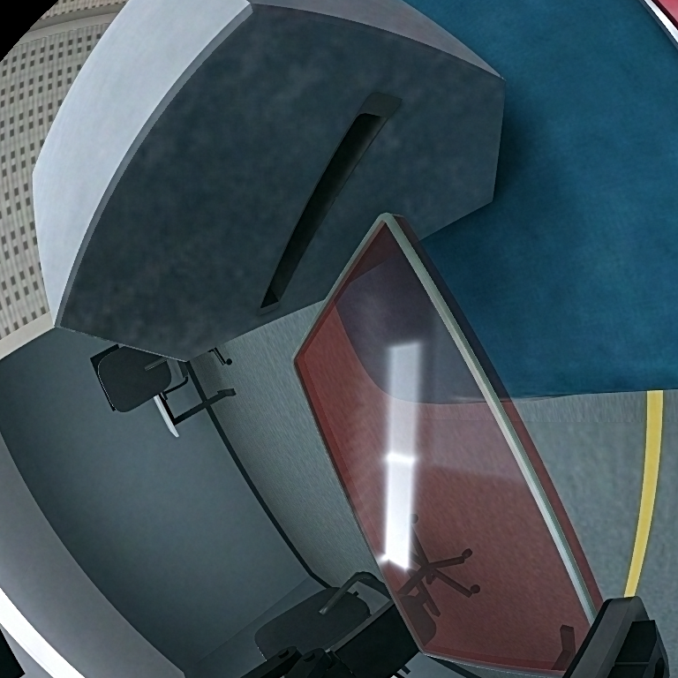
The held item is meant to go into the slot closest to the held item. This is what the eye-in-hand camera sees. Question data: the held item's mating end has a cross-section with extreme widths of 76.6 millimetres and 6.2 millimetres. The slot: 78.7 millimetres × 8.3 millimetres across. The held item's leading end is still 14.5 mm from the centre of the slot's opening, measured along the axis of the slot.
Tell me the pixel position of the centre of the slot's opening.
(304, 232)

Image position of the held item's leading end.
(330, 299)

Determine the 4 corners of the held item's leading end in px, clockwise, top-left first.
(379, 208), (399, 211), (303, 355), (289, 358)

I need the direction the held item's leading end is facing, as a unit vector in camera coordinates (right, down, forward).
[-0.42, -0.88, 0.21]

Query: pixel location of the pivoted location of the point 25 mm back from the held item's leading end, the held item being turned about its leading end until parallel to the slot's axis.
(374, 366)

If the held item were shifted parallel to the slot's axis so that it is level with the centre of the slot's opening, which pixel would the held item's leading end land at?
(307, 263)

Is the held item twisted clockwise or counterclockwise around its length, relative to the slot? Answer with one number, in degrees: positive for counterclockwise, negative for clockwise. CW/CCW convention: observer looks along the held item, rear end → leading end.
-3

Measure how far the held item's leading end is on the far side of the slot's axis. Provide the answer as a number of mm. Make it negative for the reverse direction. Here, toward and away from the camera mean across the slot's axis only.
+19.6

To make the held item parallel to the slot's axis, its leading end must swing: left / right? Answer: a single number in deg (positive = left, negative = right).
+8

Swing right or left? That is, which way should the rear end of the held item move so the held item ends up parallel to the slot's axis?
right

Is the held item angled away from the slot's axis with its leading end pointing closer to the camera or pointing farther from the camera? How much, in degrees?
14° farther
